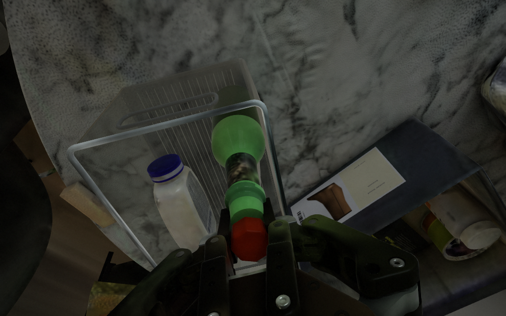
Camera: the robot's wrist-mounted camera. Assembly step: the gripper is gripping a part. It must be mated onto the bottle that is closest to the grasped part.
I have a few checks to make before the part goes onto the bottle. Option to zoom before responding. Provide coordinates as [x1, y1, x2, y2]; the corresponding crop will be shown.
[200, 170, 300, 270]
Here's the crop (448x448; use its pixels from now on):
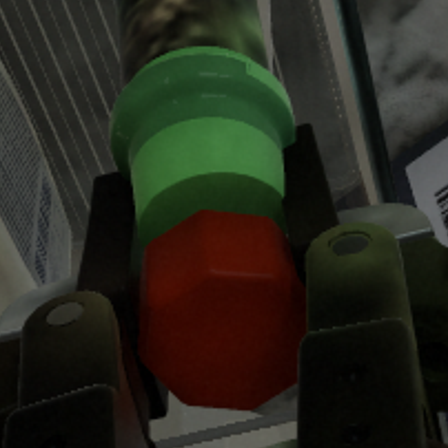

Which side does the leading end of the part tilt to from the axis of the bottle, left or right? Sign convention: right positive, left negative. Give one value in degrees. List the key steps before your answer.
Leading end at [222, 282]
10 mm back along its center line: [228, 328]
If it were straight, that would be at [230, 342]
The difference has a component of 0.4 px left
At about 7.55 px/mm, that's 0.4 / 7.55 = 0.1 mm
Its tail end leans asin(0.1 / 10) = 1° that way, so its leading end points right
Answer: 1

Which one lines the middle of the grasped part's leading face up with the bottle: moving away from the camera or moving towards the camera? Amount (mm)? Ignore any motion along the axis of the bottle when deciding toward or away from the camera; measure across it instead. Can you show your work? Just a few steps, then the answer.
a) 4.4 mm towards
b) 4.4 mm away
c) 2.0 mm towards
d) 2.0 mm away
Leading end at [222, 282], bottle at [214, 226]
Gap along the axis ≈ 6.4 mm
Pushed straight on, it lands at [218, 246]
Its miss has a component of 20.5 px away from the camera
Scale that way ≈ 4.7 px/mm
Offset = 20.5 / 4.7 = 4.4 mm
Answer: a

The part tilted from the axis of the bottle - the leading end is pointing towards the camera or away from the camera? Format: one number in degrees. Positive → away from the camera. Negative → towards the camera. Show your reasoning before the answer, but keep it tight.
Leading end at [222, 282]
10 mm back along its center line: [228, 328]
If it were straight, that would be at [230, 342]
The difference has a component of 12.0 px towards the camera
At about 4.71 px/mm, that's 12.0 / 4.71 = 2.5 mm
Its tail end leans asin(2.5 / 10) = 14° that way, so its leading end points away from the camera
Answer: 14

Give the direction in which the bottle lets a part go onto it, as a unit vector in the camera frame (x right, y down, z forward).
[-0.11, -0.58, 0.81]

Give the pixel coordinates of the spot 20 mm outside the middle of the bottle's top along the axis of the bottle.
[229, 344]

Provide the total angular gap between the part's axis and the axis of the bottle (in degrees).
15 degrees

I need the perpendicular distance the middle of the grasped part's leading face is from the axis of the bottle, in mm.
4.4 mm
